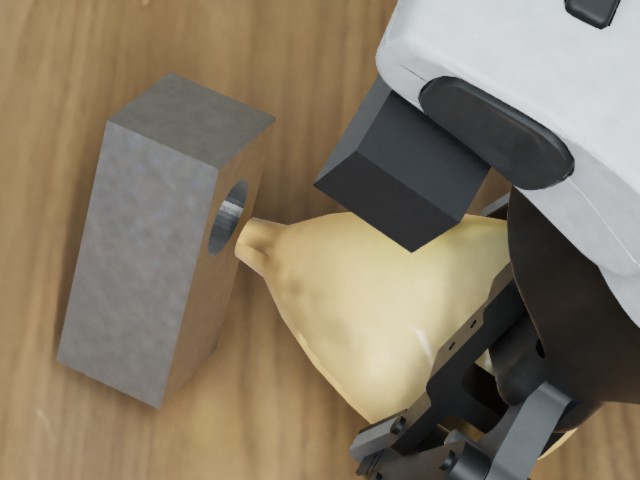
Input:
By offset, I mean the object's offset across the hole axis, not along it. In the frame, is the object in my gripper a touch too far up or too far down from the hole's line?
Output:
down
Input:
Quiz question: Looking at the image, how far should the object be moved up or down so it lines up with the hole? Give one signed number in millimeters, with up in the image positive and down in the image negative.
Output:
+3 mm
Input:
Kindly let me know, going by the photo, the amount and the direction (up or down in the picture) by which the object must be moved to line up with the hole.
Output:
Up, 3 mm
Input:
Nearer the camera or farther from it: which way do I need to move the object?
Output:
Farther from it.
